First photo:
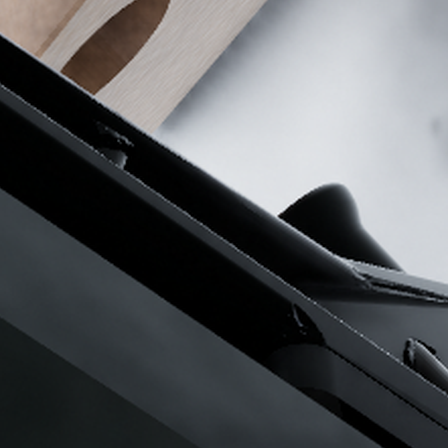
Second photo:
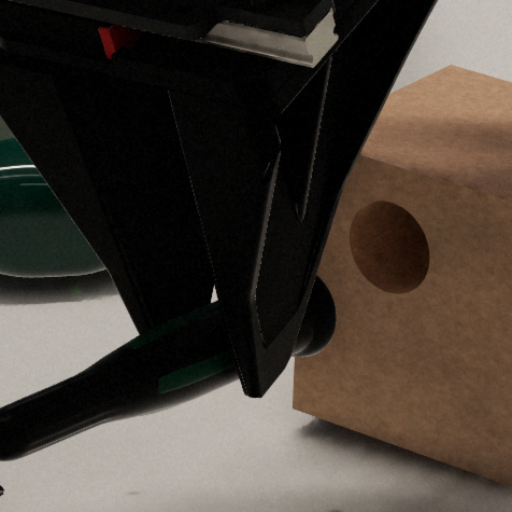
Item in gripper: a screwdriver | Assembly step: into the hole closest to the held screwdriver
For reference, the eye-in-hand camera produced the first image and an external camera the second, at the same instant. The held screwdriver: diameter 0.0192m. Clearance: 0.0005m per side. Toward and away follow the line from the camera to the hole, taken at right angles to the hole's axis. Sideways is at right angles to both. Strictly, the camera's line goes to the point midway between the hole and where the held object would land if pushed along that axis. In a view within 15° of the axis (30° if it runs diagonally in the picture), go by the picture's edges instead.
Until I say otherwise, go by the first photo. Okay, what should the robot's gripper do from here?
Swing the screwdriver's back end 4 degrees to the far side, pivoting on its leading end. Shift the screwdriver 5.6 mm to the near side. Then push it straight in.
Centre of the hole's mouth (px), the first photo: [106, 55]
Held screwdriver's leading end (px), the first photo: [275, 231]
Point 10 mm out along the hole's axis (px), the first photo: [167, 117]
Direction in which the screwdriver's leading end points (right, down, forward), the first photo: [-0.68, -0.72, 0.13]
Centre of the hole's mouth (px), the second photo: [389, 247]
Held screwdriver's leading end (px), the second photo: [302, 308]
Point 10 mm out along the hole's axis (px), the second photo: [361, 262]
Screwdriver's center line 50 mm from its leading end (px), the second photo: [152, 372]
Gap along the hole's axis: 27.3 mm
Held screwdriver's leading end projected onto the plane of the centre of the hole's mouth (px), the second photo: [378, 266]
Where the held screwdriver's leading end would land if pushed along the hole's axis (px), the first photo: [112, 66]
